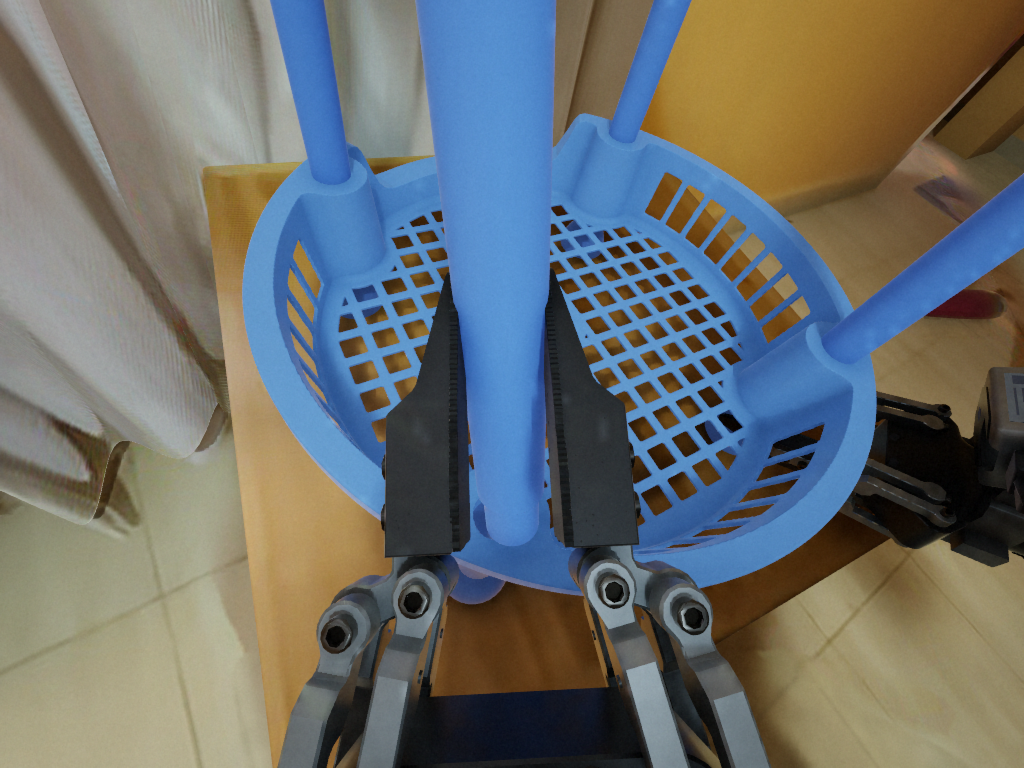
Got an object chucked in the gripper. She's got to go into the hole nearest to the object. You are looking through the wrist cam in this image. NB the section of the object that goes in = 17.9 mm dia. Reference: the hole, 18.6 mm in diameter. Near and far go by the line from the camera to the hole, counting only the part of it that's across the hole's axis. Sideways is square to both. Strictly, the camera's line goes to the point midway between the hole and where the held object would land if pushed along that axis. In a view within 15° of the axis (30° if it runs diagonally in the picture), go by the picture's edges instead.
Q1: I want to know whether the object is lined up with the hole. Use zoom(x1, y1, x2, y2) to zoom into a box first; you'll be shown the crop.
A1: zoom(370, 370, 610, 610)
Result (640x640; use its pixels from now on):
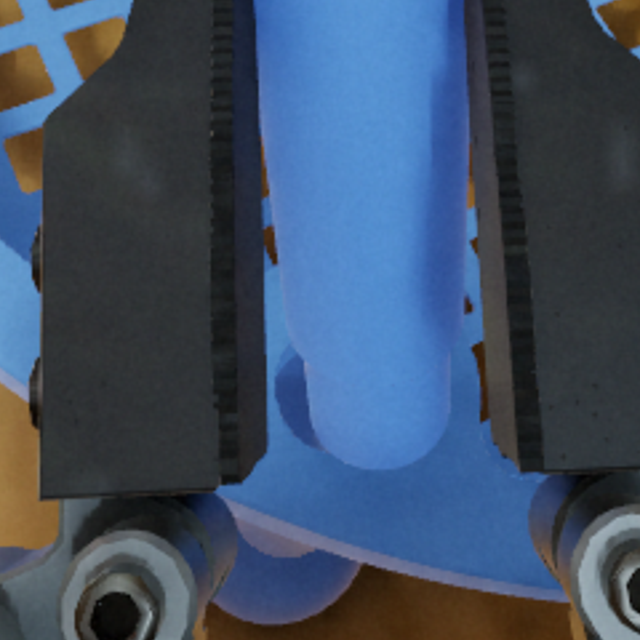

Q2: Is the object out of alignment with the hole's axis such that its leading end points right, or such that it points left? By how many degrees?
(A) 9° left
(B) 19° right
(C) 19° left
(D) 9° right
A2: B

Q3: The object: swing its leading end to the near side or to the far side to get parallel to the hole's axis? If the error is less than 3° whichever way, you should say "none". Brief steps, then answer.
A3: Leading end at (379, 411)
50 mm back along its center line: (365, 124)
If it were straight, that would be at (468, 273)
The difference has a component of 93.1 px to the far side
At about 9.19 px/mm, that's 93.1 / 9.19 = 10.1 mm
Its top leans asin(10.1 / 50) = 12° that way, so its leading end points to the near side
Answer: Far side

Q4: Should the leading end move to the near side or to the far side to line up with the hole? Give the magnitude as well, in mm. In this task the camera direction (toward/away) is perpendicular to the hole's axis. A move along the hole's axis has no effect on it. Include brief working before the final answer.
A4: Leading end at (379, 411), hole at (343, 384)
Gap along the axis ≈ 8.6 mm
Pushed straight in, it lands at (369, 427)
Its miss has a component of 22.4 px to the near side
Scale that way ≈ 7.3 px/mm
Offset = 22.4 / 7.3 = 3.1 mm
Answer: Far side, 3.1 mm
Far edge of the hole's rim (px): (376, 328)
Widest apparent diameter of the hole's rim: 138 px
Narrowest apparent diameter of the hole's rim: 133 px
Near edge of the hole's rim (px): (308, 445)
